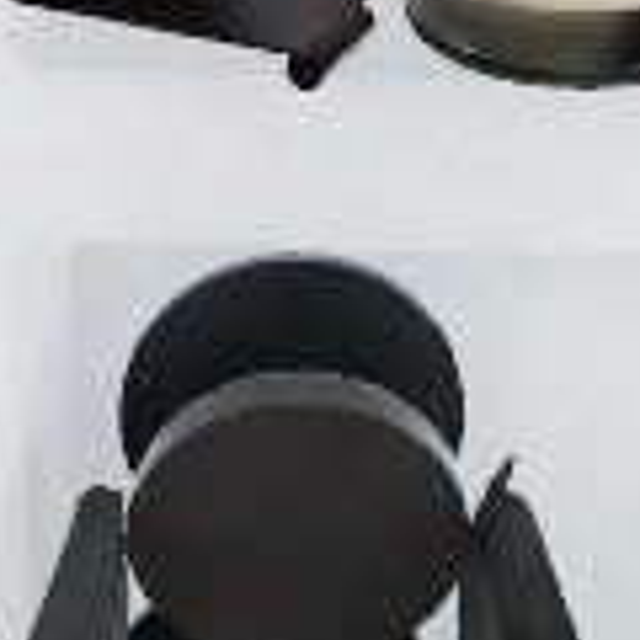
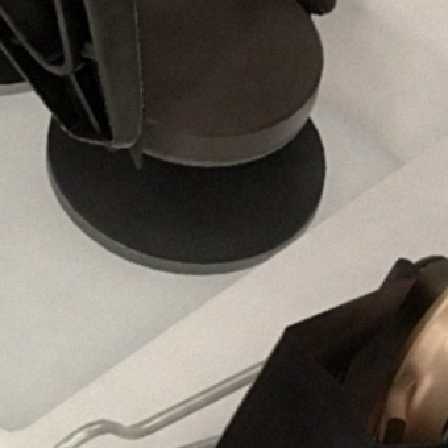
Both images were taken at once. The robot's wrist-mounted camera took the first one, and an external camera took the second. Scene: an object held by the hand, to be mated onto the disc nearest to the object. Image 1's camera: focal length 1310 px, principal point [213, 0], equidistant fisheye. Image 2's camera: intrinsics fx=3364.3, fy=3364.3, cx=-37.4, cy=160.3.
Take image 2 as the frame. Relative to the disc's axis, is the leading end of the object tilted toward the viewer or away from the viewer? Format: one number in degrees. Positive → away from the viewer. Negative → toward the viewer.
-1
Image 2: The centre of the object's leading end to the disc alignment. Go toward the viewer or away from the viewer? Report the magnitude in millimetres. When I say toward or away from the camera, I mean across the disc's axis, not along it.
0.0 mm
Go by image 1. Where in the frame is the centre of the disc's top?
[294, 426]
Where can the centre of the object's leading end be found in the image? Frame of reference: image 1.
[297, 507]
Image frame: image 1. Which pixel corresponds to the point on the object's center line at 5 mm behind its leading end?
[297, 536]
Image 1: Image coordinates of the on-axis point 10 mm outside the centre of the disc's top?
[296, 475]
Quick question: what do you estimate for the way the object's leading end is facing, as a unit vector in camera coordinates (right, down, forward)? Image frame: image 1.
[0.05, -0.25, 0.97]
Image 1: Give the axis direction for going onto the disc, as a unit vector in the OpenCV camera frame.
[0.03, -0.25, 0.97]
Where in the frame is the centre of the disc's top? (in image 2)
[186, 151]
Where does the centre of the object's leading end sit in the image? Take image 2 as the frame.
[197, 78]
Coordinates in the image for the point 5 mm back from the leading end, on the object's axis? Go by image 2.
[201, 54]
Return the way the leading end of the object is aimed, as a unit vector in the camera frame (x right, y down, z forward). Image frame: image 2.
[-0.07, 0.66, 0.75]
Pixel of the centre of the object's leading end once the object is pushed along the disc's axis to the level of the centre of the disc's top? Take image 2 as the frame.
[185, 150]
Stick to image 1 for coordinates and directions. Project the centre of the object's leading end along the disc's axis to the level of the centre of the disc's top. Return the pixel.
[294, 426]
